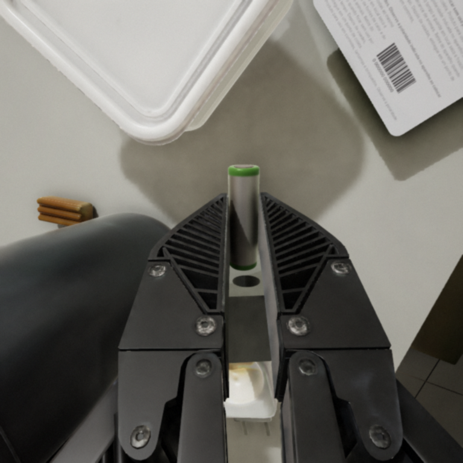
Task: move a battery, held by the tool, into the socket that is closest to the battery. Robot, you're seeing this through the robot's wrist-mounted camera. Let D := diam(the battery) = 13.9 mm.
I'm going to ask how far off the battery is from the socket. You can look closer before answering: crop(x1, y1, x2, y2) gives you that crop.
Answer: crop(160, 150, 350, 340)
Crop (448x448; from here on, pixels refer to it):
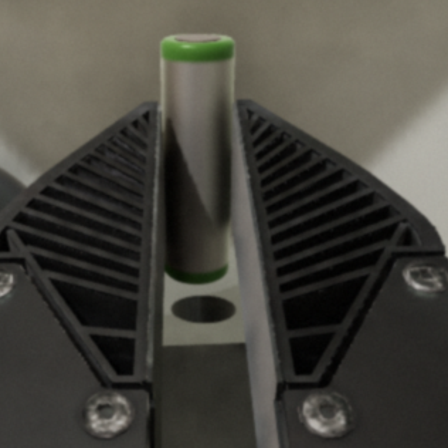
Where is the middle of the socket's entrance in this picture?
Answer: [203, 308]
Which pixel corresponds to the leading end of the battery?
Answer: [196, 274]
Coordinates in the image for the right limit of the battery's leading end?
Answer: [227, 275]
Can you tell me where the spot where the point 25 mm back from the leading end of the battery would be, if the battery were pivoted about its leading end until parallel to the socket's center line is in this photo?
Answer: [196, 161]
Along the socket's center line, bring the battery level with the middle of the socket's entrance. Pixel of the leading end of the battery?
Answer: [196, 317]
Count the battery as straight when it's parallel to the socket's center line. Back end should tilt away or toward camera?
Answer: away
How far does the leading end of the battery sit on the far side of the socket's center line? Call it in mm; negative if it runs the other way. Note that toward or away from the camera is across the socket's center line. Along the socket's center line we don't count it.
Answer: -4.7
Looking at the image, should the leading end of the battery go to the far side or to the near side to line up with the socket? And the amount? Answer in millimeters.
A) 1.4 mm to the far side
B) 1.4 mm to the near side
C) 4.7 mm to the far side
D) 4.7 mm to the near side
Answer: C
